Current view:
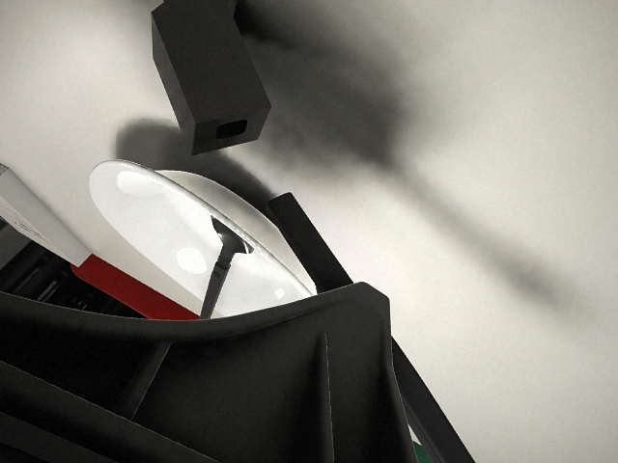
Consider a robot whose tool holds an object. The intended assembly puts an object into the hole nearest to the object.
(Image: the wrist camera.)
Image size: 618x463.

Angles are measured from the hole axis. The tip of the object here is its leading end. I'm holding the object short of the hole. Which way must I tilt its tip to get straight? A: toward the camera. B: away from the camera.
A
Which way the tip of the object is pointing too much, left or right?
It points too much to the left.
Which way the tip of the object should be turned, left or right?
It should be turned to the right.
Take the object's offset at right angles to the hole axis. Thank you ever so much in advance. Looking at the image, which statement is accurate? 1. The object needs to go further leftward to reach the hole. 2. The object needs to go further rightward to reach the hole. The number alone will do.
1
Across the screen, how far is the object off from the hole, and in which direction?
6 mm to the right
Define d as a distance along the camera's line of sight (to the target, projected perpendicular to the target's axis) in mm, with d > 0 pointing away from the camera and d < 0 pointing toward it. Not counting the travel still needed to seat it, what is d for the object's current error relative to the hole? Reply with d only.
-2
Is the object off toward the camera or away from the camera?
toward the camera
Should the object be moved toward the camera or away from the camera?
away from the camera
